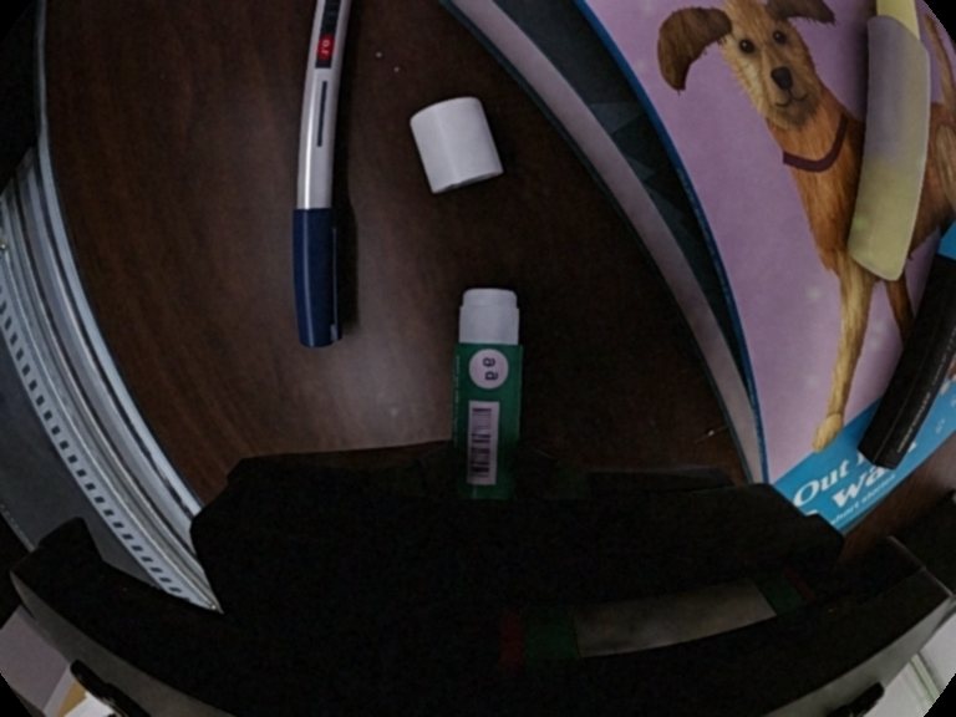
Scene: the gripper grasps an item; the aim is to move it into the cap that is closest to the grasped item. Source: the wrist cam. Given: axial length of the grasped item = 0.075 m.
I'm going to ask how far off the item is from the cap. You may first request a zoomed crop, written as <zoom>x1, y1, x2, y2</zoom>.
<zoom>280, 100, 680, 500</zoom>
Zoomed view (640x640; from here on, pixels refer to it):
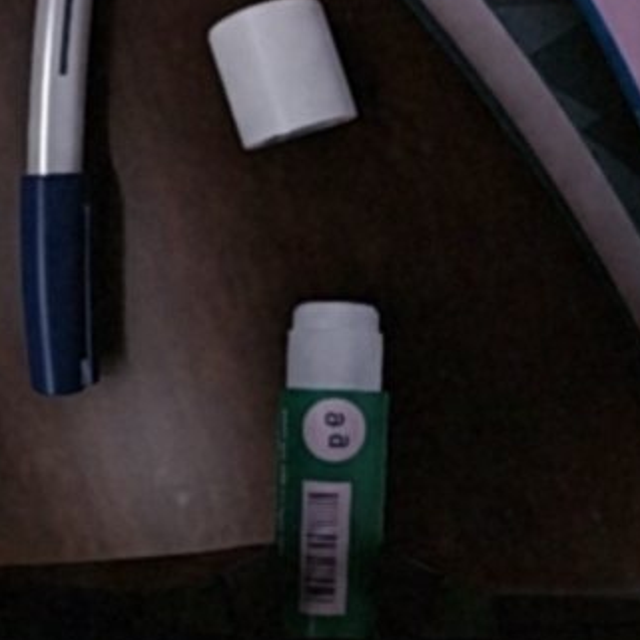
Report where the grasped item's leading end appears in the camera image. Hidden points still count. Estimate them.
[336, 307]
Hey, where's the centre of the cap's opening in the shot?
[301, 132]
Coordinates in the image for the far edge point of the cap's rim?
[301, 135]
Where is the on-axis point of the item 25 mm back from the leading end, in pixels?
[331, 449]
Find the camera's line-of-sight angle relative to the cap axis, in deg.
87
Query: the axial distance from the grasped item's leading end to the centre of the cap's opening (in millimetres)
31.0
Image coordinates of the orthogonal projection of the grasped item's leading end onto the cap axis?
[353, 303]
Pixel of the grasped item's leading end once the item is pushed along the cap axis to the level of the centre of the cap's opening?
[283, 138]
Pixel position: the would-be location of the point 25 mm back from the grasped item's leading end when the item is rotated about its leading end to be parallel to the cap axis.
[373, 431]
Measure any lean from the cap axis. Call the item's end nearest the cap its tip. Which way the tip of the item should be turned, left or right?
It should be turned to the left.
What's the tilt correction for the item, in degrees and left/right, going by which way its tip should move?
18° left
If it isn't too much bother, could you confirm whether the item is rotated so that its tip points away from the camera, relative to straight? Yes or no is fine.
Yes
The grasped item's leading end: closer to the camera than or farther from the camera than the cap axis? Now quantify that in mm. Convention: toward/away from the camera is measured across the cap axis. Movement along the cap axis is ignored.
Can't tell exactly from this view: probably between 18.0 mm closer and 7.0 mm farther. A closer look or another angle would help.
